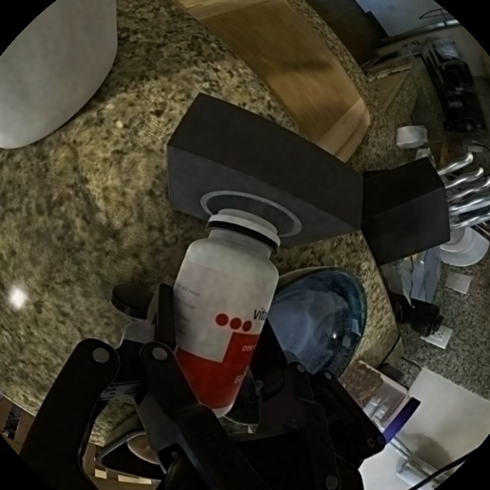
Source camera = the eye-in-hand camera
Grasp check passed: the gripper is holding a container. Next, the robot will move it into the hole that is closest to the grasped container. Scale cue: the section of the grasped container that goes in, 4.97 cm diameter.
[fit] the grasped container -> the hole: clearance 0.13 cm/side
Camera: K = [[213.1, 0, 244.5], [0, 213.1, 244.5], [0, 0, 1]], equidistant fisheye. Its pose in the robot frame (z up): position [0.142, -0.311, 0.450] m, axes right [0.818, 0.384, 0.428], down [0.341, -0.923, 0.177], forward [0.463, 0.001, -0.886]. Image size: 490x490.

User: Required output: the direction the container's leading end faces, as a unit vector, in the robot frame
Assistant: [0.04, 0.98, -0.20]
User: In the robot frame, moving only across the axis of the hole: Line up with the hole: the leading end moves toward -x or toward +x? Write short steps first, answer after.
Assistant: Move to the right ≈ 0.4 mm, along [0.89, 0.11, 0.45]
Move further from the camera ≈ 3.9 mm, along [0.46, -0.22, -0.86]
x: 0.4 × 0.89 + 3.9 × 0.46 = 2.2 mm
Answer: +x
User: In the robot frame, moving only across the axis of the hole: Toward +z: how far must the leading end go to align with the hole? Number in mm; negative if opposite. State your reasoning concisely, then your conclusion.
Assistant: Move to the right ≈ 0.4 mm, along [0.89, 0.11, 0.45]
Move further from the camera ≈ 3.9 mm, along [0.46, -0.22, -0.86]
z: 0.4 × 0.45 + 3.9 × -0.86 = -3.2 mm
Answer: -3.2
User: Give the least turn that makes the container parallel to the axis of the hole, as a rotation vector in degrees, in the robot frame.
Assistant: [-2, 1, 2]
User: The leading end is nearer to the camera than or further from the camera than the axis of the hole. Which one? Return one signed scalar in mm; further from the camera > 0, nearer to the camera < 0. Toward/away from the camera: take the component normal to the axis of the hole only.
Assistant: -3.9
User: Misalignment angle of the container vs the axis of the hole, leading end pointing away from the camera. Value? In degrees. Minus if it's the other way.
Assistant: -1
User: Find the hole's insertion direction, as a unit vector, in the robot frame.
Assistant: [0.00, 0.97, -0.24]
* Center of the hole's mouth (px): [249, 217]
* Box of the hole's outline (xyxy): [206, 194, 295, 234]
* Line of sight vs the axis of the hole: 70°
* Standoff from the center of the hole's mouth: 5.0 mm
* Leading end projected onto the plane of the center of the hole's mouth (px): [249, 215]
